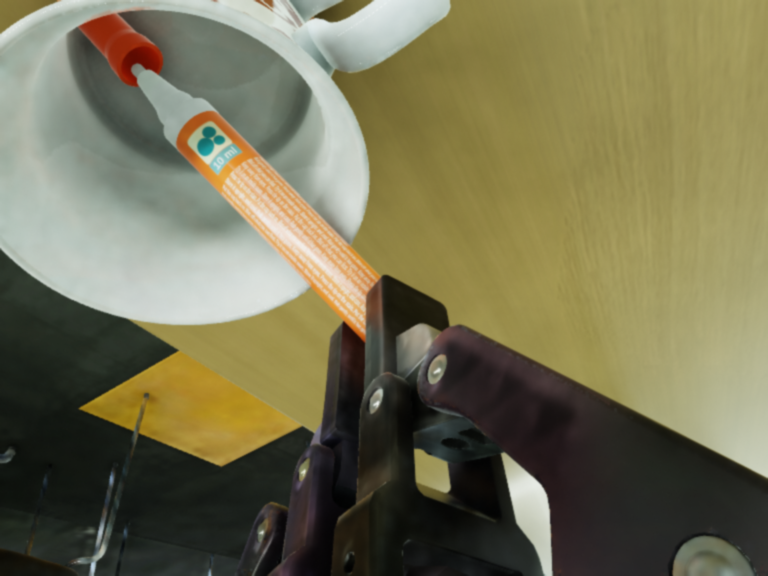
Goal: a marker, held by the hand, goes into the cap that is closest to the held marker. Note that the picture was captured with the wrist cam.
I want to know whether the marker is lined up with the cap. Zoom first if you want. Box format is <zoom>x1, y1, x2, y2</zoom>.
<zoom>70, 0, 200, 130</zoom>
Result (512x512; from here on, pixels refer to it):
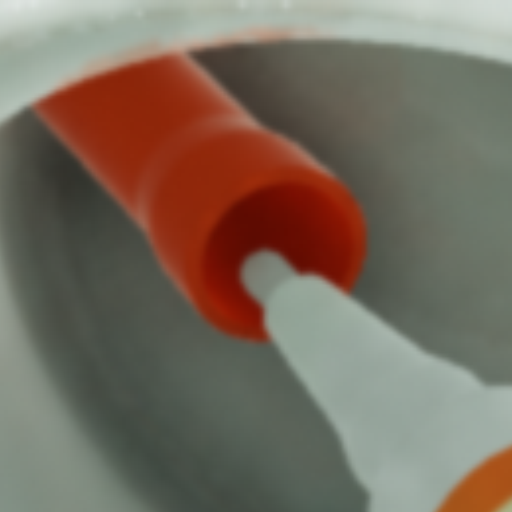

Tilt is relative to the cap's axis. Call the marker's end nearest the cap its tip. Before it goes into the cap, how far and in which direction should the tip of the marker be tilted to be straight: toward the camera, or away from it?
4.0° away from the camera

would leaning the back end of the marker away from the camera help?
no

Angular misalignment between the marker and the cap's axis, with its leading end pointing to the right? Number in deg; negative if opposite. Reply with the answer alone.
-0.1

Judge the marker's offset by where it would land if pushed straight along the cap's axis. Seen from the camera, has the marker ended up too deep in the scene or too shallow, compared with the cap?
Too shallow

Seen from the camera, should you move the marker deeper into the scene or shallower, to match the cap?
Deeper

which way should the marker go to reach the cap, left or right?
right

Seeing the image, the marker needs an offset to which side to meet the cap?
The right
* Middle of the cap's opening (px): (279, 257)
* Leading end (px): (256, 265)
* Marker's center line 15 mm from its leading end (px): (381, 392)
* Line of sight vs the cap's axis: 45.6°
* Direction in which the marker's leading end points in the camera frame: [-0.70, -0.70, 0.12]
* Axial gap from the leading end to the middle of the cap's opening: 1.6 mm
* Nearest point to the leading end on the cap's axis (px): (291, 269)
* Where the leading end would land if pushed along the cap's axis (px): (244, 252)
